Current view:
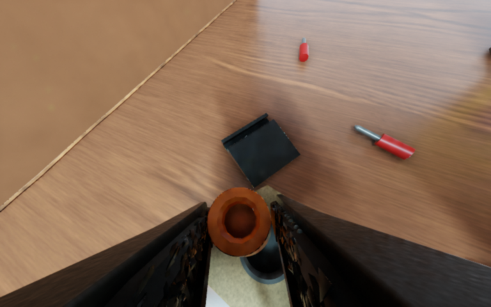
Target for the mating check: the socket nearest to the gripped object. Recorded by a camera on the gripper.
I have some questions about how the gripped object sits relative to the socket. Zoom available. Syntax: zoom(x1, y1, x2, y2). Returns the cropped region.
zoom(160, 147, 320, 307)
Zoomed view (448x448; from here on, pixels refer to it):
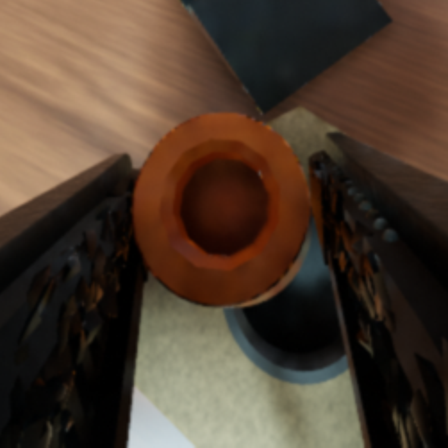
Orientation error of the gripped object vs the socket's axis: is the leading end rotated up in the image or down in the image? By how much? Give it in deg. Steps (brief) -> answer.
Leading end at (235, 215)
20 mm back along its center line: (225, 205)
If it were straight, that would be at (223, 207)
The difference has a component of 2.1 px up in the image
At about 7.0 px/mm, that's 2.1 / 7.0 = 0.3 mm
Its tail end leans asin(0.3 / 20) = 1° that way, so its leading end points down in the image
Answer: down, 1 degree
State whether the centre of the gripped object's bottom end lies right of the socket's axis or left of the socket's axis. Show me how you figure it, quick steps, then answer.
Leading end at (235, 215), socket at (298, 284)
Gap along the axis ≈ 21.3 mm
Pushed straight in, it lands at (243, 220)
Its miss has a component of 52.5 px left
Scale that way ≈ 4.31 px/mm
Offset = 52.5 / 4.31 = 12.2 mm
Answer: left
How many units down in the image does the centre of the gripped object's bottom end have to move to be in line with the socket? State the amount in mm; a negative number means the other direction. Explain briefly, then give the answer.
Leading end at (235, 215), socket at (298, 284)
Gap along the axis ≈ 21.3 mm
Pushed straight in, it lands at (243, 220)
Its miss has a component of 63.0 px up in the image
Scale that way ≈ 4.91 px/mm
Offset = 63.0 / 4.91 = 12.8 mm
Answer: 12.8
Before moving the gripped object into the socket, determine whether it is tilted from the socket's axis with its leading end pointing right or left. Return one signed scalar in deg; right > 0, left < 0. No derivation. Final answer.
-1
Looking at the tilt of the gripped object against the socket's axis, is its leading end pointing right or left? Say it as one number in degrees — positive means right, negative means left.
-1
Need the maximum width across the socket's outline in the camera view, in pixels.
164 px
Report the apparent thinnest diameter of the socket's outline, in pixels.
138 px
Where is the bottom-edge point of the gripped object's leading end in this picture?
(235, 307)
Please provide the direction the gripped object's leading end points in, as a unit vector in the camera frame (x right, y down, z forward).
[0.07, 0.48, 0.88]
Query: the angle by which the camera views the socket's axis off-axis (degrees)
4 degrees
